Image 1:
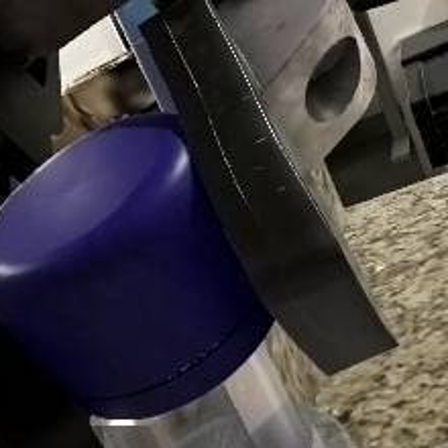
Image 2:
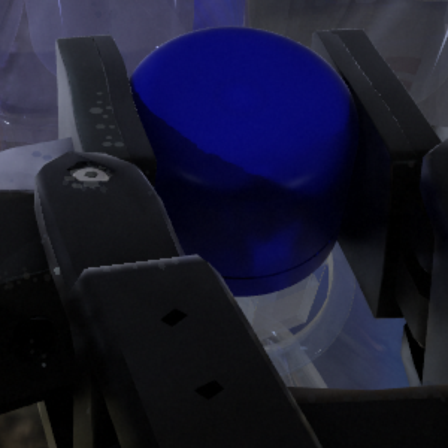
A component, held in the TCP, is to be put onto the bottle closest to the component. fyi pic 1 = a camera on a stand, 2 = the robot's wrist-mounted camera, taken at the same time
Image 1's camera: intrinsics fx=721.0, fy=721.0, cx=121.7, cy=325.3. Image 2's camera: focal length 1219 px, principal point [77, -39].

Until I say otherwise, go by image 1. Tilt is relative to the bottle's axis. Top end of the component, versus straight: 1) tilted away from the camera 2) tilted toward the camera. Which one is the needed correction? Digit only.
1
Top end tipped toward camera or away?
toward
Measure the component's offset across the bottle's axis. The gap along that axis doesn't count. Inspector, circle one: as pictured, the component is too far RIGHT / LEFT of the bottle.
Right
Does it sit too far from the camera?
No.
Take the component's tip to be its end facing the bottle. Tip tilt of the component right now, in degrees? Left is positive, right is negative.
-8°
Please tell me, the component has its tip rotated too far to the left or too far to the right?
Too far to the right.
